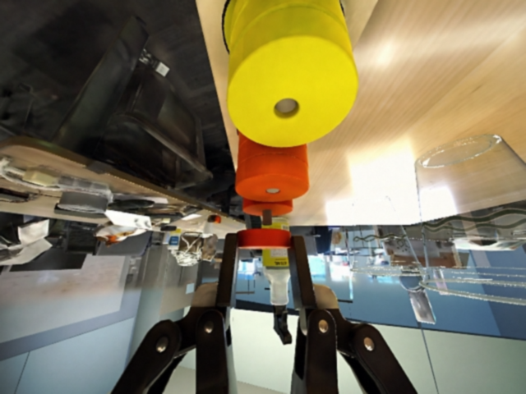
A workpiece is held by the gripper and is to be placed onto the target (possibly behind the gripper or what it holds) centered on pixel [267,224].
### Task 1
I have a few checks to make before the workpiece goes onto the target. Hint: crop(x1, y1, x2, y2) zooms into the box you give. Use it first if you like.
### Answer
crop(220, 200, 320, 300)
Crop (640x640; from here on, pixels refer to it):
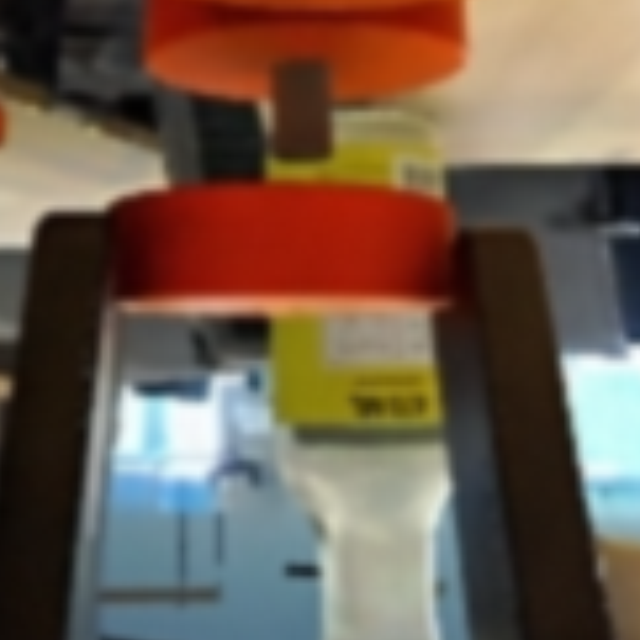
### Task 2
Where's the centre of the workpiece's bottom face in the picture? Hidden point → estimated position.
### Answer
(279, 207)
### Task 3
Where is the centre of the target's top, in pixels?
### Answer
(302, 158)
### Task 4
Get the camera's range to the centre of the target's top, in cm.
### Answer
12.3 cm
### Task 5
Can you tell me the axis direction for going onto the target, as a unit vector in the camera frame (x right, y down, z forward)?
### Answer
[-0.01, -0.95, 0.32]
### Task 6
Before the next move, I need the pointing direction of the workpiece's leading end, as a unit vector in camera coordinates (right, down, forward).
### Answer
[0.00, -0.94, 0.33]
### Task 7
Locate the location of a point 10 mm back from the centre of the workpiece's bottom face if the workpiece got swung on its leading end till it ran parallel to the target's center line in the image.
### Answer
(279, 304)
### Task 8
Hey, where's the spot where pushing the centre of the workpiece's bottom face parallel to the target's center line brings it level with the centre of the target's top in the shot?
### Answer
(278, 155)
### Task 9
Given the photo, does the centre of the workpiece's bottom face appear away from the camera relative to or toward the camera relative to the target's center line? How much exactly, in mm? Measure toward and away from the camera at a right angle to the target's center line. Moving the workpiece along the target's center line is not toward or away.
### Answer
Hard to tell from this view: probably between 9 mm toward and 6 mm away. I'd look again from closer, or from another side.
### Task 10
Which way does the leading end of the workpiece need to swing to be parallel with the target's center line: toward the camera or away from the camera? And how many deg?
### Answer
toward, 1 degree
